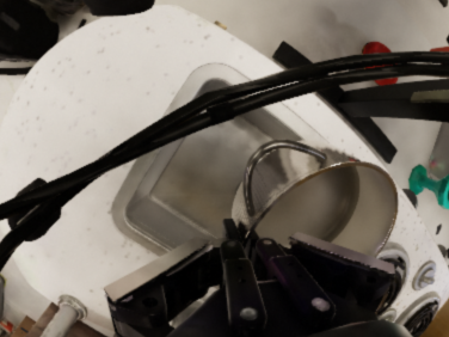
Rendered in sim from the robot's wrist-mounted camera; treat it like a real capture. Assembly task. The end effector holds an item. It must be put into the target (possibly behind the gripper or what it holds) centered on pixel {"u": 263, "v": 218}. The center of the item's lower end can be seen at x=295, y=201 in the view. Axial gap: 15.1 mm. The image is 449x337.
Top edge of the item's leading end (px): x=309, y=144
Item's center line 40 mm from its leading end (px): x=315, y=230
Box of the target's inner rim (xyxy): [118, 72, 378, 314]
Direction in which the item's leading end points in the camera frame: [-0.02, -0.50, 0.87]
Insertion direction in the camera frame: [0.09, -0.28, 0.96]
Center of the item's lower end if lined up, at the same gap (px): x=266, y=224
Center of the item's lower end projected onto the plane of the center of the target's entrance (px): x=290, y=196
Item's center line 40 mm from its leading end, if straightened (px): x=313, y=219
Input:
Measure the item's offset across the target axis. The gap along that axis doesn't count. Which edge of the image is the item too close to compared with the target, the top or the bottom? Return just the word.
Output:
top
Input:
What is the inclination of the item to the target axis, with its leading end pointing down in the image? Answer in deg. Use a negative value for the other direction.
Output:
-14
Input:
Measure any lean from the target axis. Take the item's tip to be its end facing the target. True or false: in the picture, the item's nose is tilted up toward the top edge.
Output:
True
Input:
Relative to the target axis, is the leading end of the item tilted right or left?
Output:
Left
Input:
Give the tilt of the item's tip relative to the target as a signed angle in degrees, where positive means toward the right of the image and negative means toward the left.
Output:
-6°
